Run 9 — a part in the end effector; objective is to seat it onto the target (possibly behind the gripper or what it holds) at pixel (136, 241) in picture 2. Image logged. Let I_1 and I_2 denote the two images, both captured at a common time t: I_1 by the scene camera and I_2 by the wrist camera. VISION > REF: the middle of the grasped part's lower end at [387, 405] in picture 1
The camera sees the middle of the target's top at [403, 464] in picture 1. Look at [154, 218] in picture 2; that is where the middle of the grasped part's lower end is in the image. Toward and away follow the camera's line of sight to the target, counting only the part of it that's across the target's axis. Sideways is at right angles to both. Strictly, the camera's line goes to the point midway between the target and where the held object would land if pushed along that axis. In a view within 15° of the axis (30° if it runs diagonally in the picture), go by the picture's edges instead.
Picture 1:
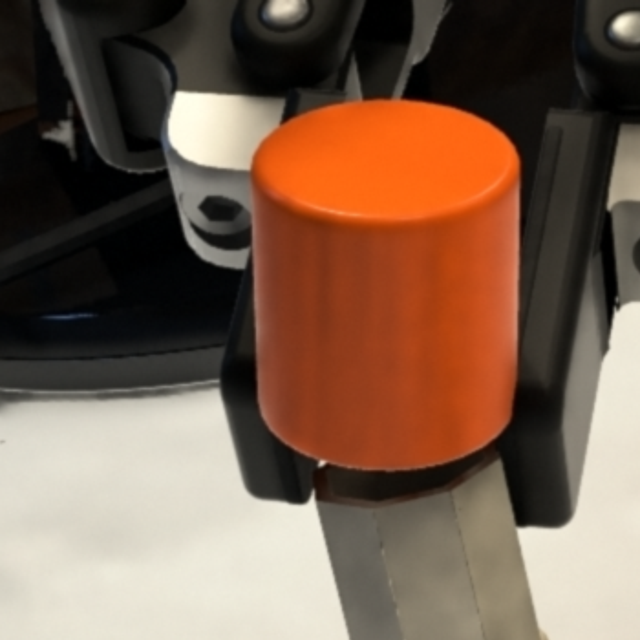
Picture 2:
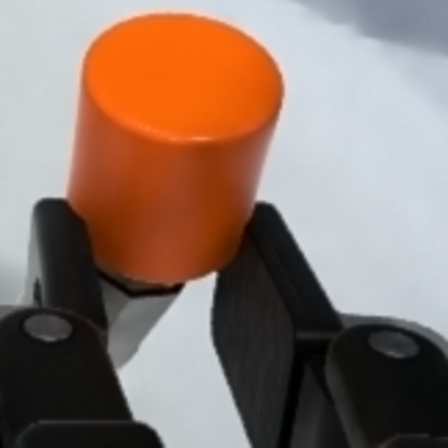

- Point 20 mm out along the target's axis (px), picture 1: [358, 270]
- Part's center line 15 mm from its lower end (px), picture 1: [386, 266]
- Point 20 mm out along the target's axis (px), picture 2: [193, 157]
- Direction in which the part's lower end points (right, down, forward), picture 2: [-0.02, 0.71, 0.71]
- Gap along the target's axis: 6.1 mm
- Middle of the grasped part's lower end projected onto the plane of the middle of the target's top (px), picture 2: [138, 242]
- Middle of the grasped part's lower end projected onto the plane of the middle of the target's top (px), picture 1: [401, 464]
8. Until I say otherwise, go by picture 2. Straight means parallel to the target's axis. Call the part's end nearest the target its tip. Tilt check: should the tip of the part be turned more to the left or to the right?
left
